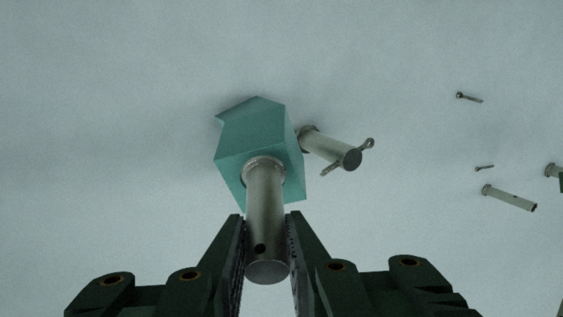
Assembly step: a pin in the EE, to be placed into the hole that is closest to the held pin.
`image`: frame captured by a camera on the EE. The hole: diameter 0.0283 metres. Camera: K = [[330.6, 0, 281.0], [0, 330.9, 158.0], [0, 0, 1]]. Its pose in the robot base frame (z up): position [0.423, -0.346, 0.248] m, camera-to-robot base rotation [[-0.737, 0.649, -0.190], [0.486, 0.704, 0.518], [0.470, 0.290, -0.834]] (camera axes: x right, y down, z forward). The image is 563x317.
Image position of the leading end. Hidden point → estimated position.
(263, 172)
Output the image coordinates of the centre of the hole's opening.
(262, 178)
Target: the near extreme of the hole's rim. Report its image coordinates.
(264, 160)
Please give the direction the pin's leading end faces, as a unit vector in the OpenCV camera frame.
[-0.06, -0.61, 0.79]
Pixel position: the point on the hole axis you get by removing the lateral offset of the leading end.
(261, 188)
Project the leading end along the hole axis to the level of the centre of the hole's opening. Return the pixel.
(264, 162)
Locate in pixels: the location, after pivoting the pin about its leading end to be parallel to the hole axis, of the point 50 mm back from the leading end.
(257, 241)
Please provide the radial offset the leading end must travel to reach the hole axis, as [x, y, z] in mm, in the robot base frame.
[6.4, 10.2, -4.2]
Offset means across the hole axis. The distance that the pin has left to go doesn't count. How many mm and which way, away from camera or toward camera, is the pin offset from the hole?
12.7 mm toward the camera.
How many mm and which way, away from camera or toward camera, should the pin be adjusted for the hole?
12.7 mm away from the camera.
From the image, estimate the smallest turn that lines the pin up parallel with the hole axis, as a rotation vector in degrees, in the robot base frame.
[3, 3, -2]
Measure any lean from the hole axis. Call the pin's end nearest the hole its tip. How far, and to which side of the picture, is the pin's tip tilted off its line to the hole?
4.5° to the left
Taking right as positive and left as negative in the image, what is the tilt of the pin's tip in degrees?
-4.5°
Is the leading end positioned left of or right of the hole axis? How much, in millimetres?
Right, 0.5 mm
